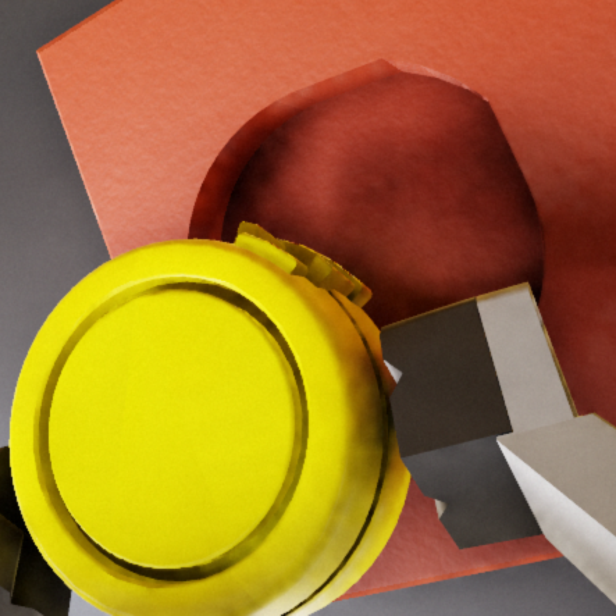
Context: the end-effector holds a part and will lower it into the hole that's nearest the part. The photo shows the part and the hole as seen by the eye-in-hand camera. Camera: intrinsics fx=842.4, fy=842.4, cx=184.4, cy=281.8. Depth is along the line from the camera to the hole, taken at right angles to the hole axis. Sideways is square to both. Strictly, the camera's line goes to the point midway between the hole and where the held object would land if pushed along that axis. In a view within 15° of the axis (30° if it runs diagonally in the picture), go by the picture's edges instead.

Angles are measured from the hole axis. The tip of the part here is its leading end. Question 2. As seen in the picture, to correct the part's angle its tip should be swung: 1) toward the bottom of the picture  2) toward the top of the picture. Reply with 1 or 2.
2
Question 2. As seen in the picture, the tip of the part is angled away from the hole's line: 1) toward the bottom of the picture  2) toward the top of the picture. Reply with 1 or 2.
1
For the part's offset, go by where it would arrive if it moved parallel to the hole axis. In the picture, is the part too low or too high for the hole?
It's too low in the picture.
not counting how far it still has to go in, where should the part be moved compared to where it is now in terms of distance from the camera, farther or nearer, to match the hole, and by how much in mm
nearer, 19.1 mm
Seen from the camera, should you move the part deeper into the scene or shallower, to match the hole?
Shallower
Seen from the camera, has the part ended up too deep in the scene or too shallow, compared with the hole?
Too deep
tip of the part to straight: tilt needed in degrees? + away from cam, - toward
-7°
